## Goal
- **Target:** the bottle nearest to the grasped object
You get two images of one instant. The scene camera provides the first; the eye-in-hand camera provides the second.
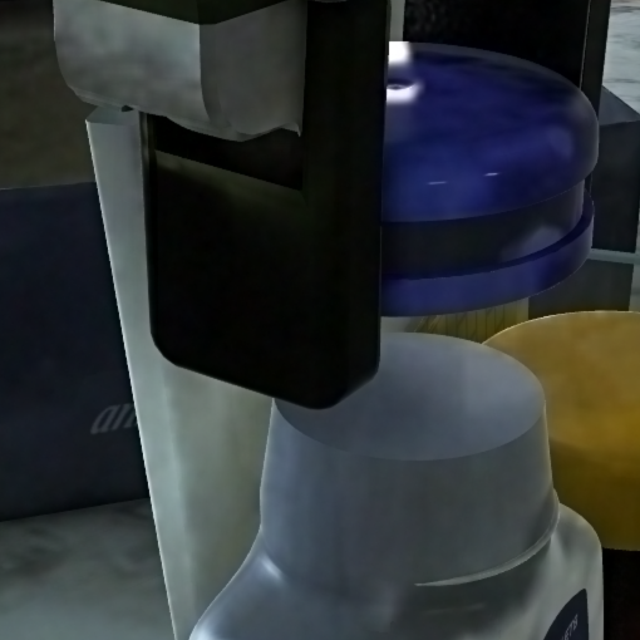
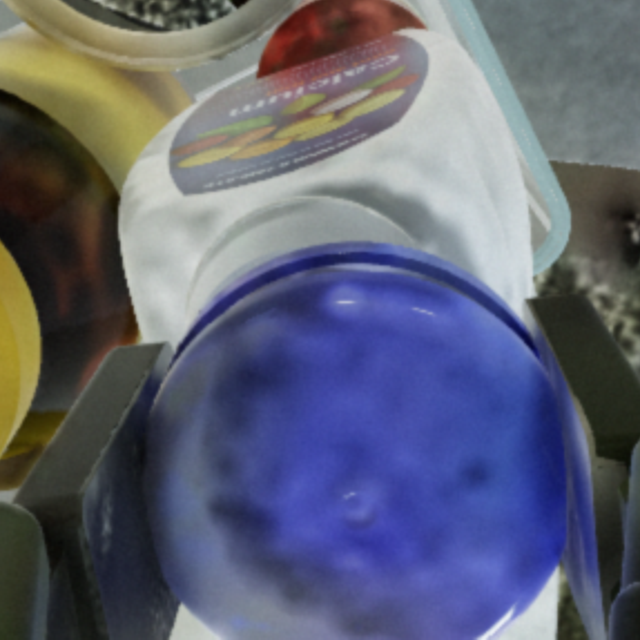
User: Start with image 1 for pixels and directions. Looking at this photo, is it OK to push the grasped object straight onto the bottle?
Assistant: Not yet. Shift the grasped object 2 mm right and 5 mm away from the camera. Then push it straight on.
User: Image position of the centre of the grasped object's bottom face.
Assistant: (394, 235)
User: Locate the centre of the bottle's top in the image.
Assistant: (409, 390)
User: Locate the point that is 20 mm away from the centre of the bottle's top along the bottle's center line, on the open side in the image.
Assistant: (412, 222)
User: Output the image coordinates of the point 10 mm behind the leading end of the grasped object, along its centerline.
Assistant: (394, 140)
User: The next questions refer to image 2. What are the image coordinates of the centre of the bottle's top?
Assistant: (312, 369)
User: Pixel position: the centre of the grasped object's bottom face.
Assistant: (357, 430)
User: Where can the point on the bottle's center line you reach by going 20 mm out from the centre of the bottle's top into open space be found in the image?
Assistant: (306, 444)
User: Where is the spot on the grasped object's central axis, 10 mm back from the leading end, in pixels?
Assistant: (357, 478)
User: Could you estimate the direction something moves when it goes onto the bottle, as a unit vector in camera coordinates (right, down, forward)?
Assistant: [0.00, -0.23, 0.97]
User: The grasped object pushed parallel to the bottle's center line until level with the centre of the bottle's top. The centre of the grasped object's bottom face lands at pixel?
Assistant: (356, 354)
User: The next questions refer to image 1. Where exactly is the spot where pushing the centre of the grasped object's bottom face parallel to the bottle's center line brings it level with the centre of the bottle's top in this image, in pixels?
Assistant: (392, 412)
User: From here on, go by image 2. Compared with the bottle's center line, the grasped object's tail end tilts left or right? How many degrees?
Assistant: 0°
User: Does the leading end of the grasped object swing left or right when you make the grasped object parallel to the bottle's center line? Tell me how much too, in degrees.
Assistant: 0°
